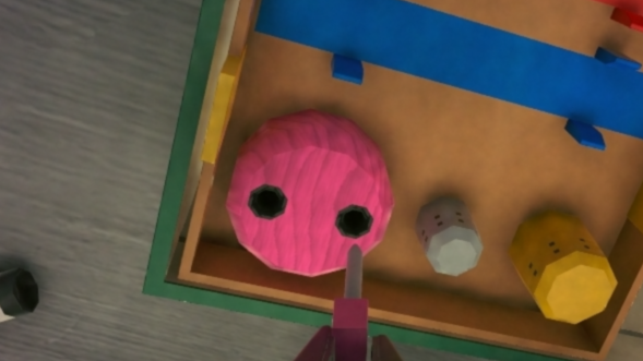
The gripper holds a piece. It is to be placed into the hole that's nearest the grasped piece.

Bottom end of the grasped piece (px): [355, 245]
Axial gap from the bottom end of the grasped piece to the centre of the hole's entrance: 10 mm

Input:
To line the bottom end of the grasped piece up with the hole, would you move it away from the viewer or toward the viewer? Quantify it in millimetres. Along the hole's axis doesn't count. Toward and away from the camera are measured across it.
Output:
2 mm toward

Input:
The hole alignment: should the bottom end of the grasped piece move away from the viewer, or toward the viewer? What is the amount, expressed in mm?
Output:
2 mm toward
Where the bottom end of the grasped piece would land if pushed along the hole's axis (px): [353, 229]

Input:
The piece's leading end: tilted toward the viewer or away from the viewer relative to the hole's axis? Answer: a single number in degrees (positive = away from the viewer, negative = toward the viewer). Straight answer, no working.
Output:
-2.4

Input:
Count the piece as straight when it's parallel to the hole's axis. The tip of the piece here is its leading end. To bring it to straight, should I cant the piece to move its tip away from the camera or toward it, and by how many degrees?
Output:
Tip away from the camera, 2.4°
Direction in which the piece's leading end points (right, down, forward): [-0.02, -0.44, 0.90]
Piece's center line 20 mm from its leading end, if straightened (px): [360, 286]
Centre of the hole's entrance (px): [354, 221]
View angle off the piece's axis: 31.7°

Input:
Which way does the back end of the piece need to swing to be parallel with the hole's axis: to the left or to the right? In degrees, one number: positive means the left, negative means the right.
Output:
-5.6

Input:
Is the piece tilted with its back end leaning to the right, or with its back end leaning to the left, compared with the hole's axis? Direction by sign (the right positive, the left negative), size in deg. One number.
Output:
-5.6
